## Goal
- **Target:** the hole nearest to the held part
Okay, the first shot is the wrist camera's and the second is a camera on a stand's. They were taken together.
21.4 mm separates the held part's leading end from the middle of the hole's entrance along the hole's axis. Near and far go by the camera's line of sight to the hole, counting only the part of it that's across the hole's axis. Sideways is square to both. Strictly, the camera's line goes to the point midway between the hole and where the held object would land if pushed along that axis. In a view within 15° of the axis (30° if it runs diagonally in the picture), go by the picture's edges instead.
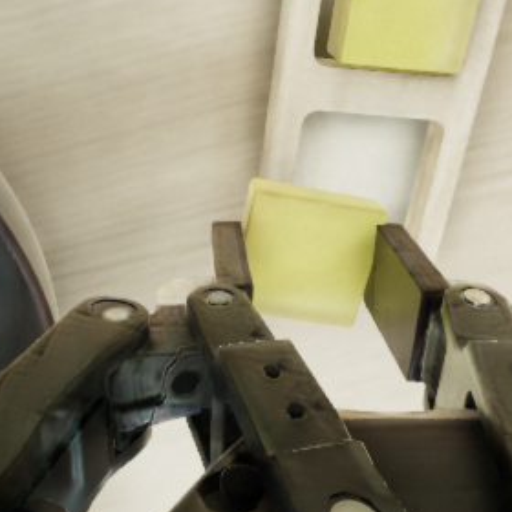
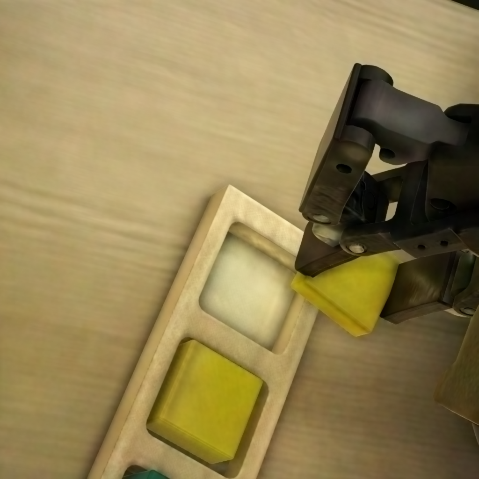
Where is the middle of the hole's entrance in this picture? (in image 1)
[362, 184]
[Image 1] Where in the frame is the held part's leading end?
[299, 245]
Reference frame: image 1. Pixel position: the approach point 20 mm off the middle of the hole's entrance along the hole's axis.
[381, 211]
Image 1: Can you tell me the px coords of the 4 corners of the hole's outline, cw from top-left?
[303, 108], [447, 121], [414, 251], [282, 242]
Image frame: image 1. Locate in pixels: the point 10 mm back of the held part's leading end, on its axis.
[305, 262]
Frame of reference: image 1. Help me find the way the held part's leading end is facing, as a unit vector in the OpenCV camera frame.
[-0.03, -0.40, 0.92]
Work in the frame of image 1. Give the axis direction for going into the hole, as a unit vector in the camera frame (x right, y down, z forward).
[-0.05, -0.43, 0.90]
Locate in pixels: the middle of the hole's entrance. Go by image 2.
[257, 287]
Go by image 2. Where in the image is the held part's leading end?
[339, 277]
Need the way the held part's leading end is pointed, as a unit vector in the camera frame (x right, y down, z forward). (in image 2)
[-0.49, 0.22, 0.85]
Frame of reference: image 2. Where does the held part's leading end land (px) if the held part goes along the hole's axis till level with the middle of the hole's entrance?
[308, 290]
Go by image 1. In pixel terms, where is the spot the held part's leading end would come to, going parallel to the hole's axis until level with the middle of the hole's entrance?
[286, 213]
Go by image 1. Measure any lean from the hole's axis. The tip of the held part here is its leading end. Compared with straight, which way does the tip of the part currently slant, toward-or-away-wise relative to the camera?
Away from the camera
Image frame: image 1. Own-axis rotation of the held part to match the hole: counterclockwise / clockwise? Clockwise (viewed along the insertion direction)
counterclockwise
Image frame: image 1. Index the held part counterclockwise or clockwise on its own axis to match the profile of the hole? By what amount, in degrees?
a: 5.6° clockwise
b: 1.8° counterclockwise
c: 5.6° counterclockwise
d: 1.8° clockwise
c
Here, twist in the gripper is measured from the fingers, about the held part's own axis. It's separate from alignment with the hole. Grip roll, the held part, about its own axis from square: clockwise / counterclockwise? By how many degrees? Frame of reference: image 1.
9.9° clockwise
